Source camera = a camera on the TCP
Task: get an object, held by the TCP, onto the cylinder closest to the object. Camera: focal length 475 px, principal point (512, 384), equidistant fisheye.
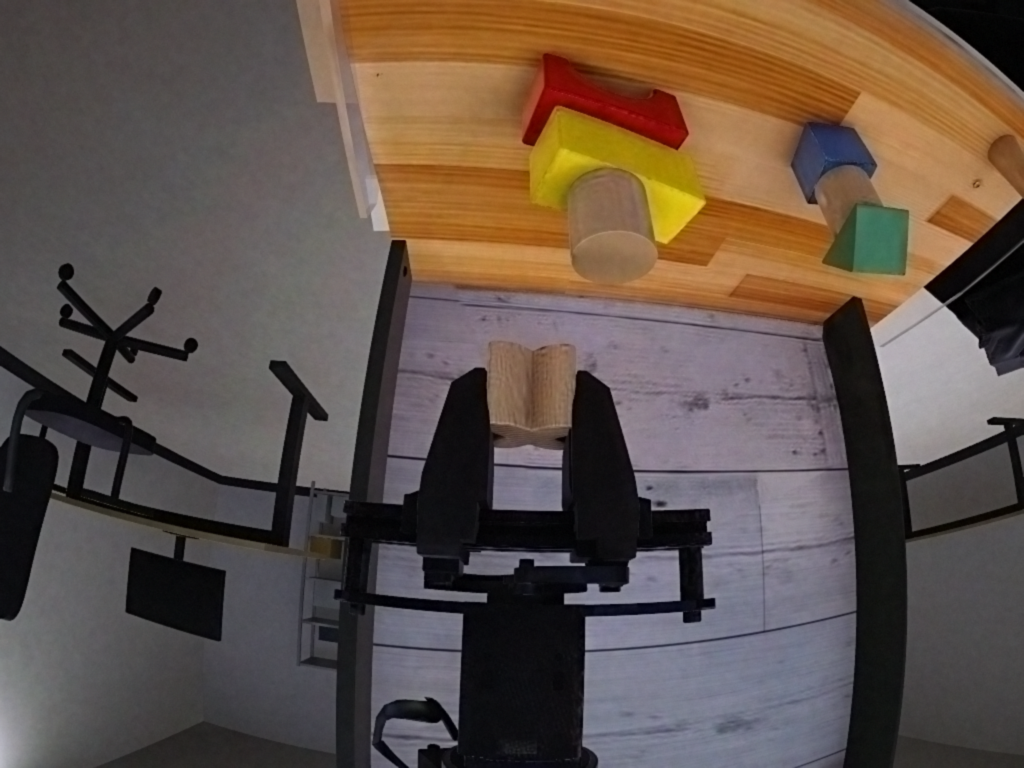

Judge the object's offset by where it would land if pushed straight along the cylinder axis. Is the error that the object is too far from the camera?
Yes
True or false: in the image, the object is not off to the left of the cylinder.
False
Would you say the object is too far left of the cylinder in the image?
Yes
